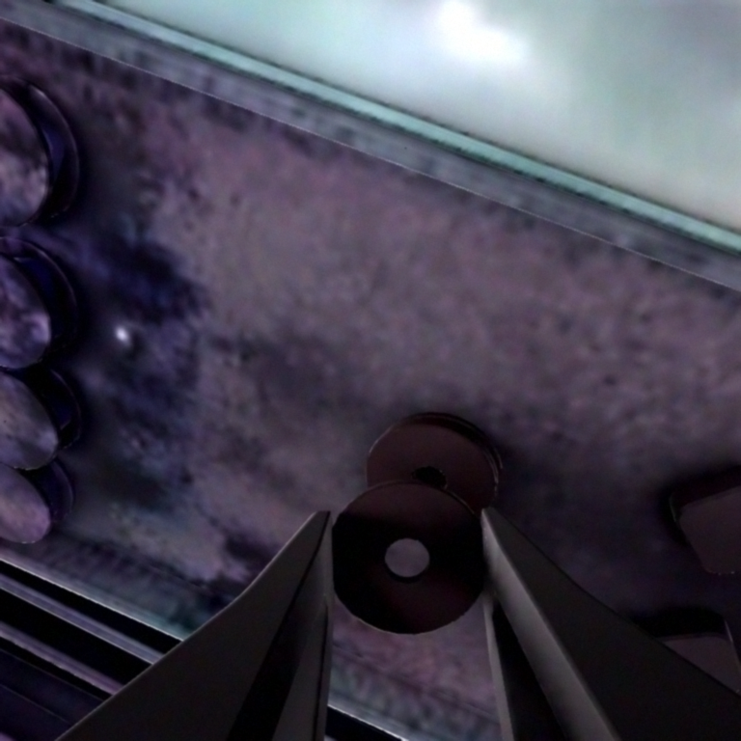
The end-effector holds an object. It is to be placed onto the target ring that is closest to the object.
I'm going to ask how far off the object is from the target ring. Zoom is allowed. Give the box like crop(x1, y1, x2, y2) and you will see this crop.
crop(250, 350, 630, 730)
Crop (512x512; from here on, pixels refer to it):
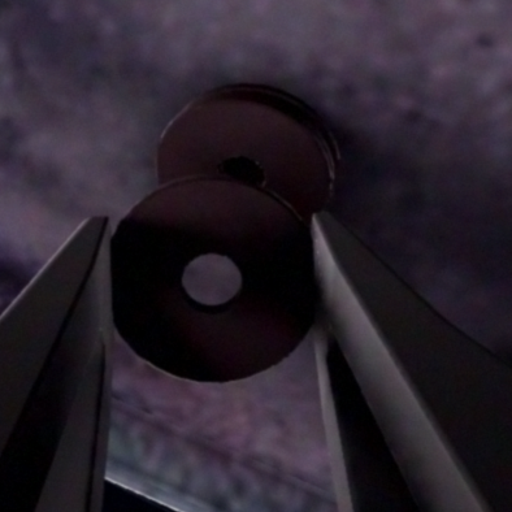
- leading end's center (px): (211, 276)
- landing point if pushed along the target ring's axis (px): (241, 166)
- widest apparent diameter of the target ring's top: 178 px
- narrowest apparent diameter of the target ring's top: 142 px
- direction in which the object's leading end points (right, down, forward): [0.04, -0.14, 0.99]
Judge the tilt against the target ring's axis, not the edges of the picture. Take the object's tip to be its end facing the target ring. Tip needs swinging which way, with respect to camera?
Toward the camera.
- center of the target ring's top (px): (240, 177)
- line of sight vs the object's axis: 25 deg
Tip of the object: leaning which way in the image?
Left
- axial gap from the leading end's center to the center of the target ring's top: 26 mm
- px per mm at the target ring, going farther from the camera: 4.9
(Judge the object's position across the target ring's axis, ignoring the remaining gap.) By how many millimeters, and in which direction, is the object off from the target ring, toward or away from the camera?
2 mm toward the camera
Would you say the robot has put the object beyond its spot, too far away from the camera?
No
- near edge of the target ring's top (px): (260, 104)
